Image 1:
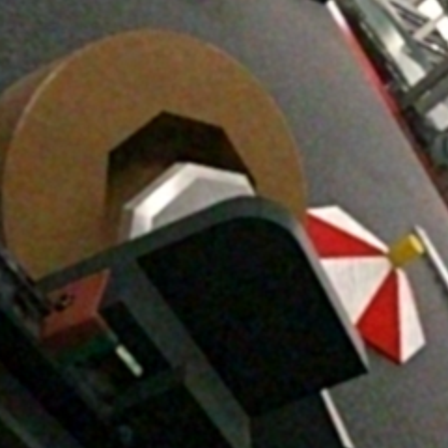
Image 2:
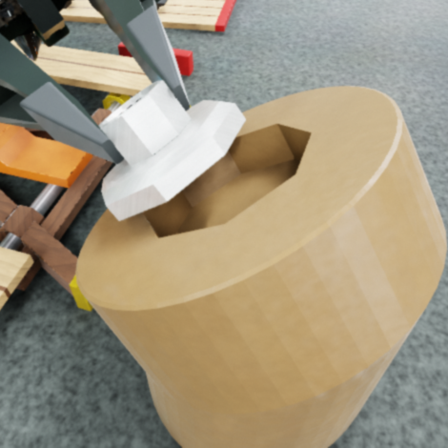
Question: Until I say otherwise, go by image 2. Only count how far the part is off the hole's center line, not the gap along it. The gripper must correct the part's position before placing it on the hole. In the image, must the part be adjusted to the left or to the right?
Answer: To the right
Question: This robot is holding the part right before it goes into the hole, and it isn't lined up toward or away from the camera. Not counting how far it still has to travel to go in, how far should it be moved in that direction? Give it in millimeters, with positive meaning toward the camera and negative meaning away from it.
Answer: +9.5 mm
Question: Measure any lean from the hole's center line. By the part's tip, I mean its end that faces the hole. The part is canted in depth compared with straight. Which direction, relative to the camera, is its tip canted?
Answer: Toward the camera
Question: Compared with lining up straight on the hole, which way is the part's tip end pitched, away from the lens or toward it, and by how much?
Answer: Toward the lens, 2.9°
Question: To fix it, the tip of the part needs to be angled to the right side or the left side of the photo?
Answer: It needs to be angled to the left side.
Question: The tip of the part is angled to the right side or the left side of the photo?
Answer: It is angled to the right side.
